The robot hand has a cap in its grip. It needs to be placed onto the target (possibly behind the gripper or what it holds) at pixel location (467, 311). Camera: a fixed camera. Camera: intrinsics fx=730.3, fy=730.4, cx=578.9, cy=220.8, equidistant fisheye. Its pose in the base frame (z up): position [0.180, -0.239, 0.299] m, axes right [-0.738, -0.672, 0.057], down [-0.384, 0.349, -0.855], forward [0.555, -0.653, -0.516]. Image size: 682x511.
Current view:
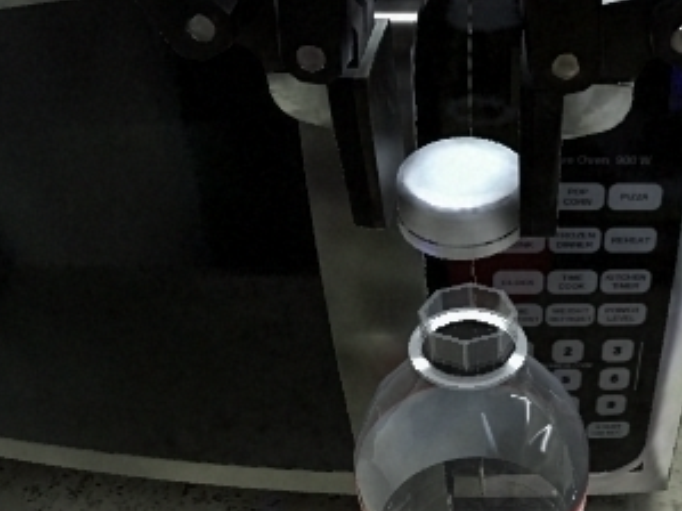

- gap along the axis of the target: 25.7 mm
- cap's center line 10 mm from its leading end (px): [461, 178]
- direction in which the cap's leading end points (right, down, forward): [-0.05, 0.77, 0.63]
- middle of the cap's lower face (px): [463, 216]
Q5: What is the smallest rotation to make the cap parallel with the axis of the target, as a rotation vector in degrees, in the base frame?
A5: [6, 5, 0]
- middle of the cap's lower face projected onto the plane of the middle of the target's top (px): [467, 312]
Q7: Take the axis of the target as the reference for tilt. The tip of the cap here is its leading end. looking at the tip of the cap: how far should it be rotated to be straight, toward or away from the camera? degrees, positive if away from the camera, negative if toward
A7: -8.1°
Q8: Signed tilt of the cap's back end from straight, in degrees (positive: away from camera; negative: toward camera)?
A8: -8.1°
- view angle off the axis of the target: 51.7°
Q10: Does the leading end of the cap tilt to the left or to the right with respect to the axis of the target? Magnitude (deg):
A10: right, 1.3°
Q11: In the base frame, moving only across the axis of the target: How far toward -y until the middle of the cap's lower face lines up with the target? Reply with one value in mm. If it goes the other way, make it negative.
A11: 0.2
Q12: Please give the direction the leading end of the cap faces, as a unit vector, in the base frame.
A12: [0.09, -0.11, -0.99]
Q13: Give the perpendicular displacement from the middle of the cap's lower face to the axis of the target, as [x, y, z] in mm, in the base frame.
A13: [0.0, -0.2, 0.0]
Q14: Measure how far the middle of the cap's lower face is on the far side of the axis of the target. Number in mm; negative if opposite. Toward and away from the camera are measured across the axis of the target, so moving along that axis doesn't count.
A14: -0.2
